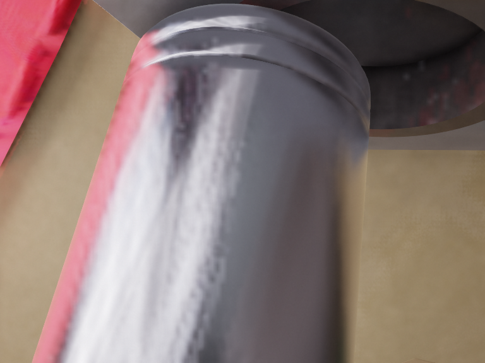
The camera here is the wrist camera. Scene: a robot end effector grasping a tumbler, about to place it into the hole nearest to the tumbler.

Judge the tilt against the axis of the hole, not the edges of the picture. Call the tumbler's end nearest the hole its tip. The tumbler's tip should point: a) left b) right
b
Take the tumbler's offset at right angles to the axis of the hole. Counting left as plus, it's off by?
28.4 mm
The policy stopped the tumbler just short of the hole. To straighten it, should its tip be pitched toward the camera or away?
Its tip should be pitched toward the camera.
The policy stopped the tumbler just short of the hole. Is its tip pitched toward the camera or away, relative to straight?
Its tip is pitched away from the camera.
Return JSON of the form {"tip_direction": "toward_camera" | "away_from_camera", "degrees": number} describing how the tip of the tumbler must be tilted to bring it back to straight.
{"tip_direction": "toward_camera", "degrees": 8}
